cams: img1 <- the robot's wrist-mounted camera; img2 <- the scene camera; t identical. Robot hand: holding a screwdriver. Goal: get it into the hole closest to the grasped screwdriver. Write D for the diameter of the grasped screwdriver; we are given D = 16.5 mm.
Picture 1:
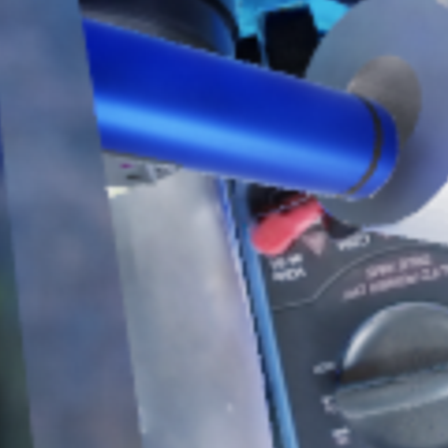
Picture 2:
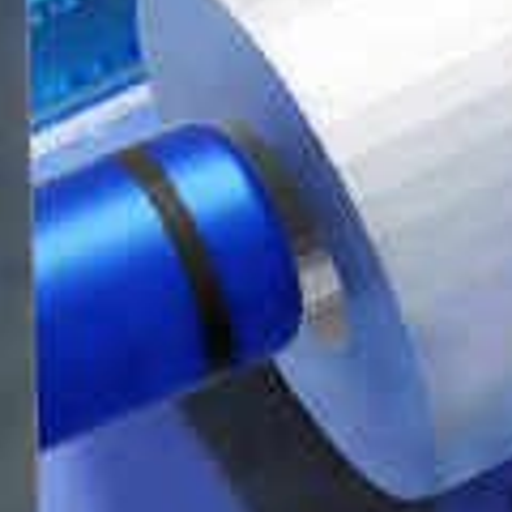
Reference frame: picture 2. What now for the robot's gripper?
Swing the screwdriver's tail end 4 degrees down in the image, pivoting on its leading end. Shift the screwdriver 1 mm down in the image and 8 mm farther from the camera. Then push it straight in.
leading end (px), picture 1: [363, 150]
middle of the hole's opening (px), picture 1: [380, 106]
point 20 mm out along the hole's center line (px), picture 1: [296, 81]
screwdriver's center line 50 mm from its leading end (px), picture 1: [128, 95]
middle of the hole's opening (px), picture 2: [282, 231]
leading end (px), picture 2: [258, 225]
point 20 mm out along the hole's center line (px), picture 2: [17, 363]
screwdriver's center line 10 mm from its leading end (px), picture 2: [120, 283]
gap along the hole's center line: 3 mm
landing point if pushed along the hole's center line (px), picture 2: [301, 204]
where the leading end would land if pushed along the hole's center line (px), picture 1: [376, 153]
